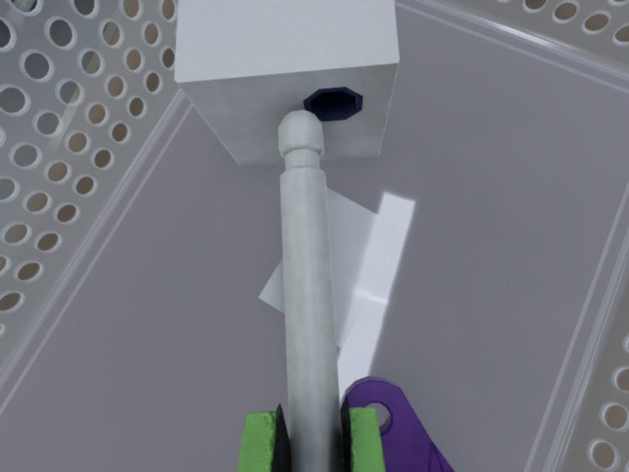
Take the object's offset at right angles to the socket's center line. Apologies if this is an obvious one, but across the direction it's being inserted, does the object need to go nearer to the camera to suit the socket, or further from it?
further
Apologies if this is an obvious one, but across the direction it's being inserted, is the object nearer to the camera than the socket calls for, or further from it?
nearer
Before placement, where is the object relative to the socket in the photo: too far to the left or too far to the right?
It's too far to the left.
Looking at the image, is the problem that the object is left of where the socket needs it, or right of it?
It's left of it.
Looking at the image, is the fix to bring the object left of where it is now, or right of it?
The fix is to bring it right.
